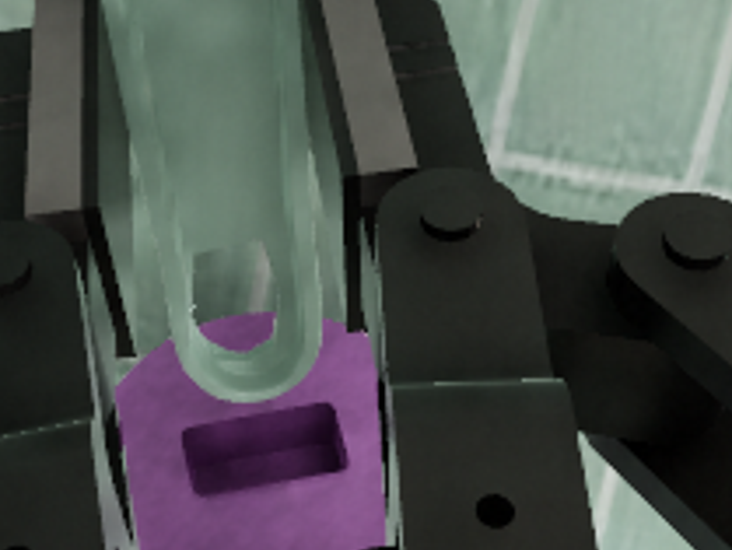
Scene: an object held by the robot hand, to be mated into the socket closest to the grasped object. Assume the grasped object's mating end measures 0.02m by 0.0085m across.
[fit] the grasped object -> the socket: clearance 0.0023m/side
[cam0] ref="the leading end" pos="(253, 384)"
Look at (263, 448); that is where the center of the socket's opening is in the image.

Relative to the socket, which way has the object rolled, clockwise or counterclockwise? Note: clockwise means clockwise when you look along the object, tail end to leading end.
Clockwise

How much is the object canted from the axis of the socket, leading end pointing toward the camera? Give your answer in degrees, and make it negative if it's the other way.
+4
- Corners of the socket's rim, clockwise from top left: (179, 428), (333, 399), (351, 469), (191, 499)
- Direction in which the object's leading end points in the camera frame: [0.14, 0.68, 0.72]
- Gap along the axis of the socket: 16.7 mm
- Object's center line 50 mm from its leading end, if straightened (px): (218, 126)
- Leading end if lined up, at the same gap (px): (255, 384)
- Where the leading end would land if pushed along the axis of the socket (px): (262, 448)
